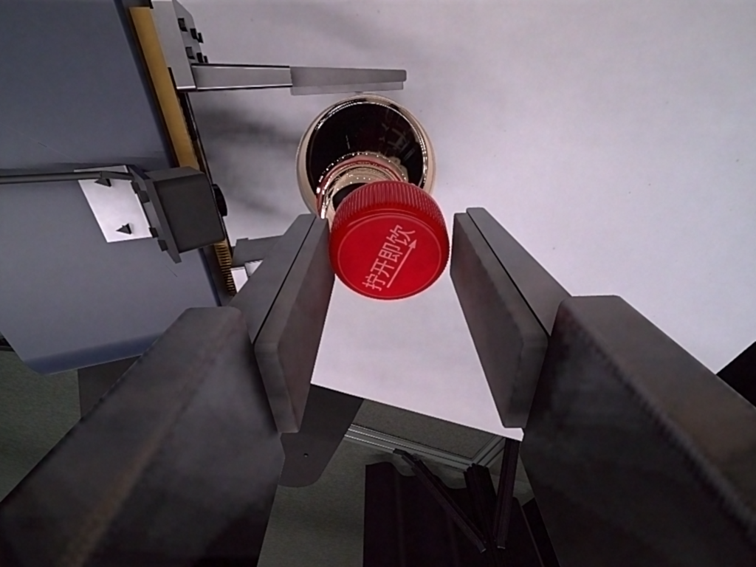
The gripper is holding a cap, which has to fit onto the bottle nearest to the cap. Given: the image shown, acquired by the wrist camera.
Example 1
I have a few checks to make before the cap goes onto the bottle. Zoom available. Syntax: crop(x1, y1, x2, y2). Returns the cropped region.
crop(220, 90, 470, 340)
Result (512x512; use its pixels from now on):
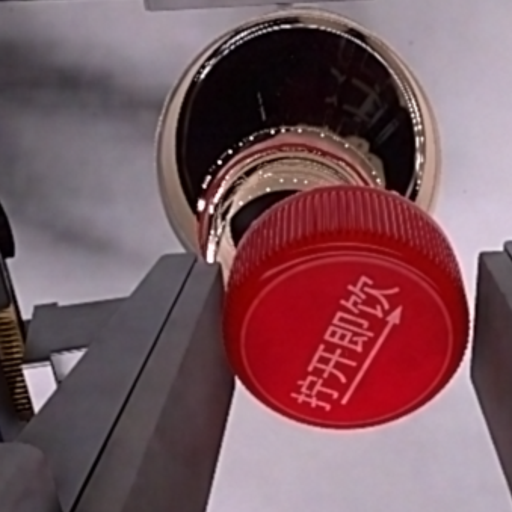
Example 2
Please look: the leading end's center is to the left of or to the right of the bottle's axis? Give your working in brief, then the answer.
Leading end at [343, 289], bottle at [290, 265]
Gap along the axis ≈ 11.7 mm
Pushed straight on, it lands at [341, 260]
Its miss has a component of 50.3 px to the right
Scale that way ≈ 6.87 px/mm
Offset = 50.3 / 6.87 = 7.3 mm
So: right
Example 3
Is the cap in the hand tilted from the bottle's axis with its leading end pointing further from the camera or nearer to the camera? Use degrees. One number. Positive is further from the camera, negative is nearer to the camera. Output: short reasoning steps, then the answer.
Leading end at [343, 289]
10 mm back along its center line: [345, 335]
If it were straight, that would be at [346, 320]
The difference has a component of 15.7 px further from the camera
At about 7.68 px/mm, that's 15.7 / 7.68 = 2.0 mm
Its rear end leans asin(2.0 / 10) = 12° that way, so its leading end points nearer to the camera
So: -12
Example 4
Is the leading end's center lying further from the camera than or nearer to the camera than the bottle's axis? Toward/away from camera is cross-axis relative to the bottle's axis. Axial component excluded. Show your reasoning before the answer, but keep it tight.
Leading end at [343, 289], bottle at [290, 265]
Gap along the axis ≈ 11.7 mm
Pushed straight on, it lands at [341, 260]
Its miss has a component of 5.5 px nearer to the camera
Scale that way ≈ 6.61 px/mm
Offset = 5.5 / 6.61 = 0.8 mm
So: nearer
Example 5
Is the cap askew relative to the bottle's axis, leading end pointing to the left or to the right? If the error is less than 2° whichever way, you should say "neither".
neither
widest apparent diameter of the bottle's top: 173 px
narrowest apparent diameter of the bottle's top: 164 px
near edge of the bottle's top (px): [289, 176]
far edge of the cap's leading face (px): [340, 376]
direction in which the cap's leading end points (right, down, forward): [0.00, -0.67, 0.75]
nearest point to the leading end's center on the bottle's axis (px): [287, 295]
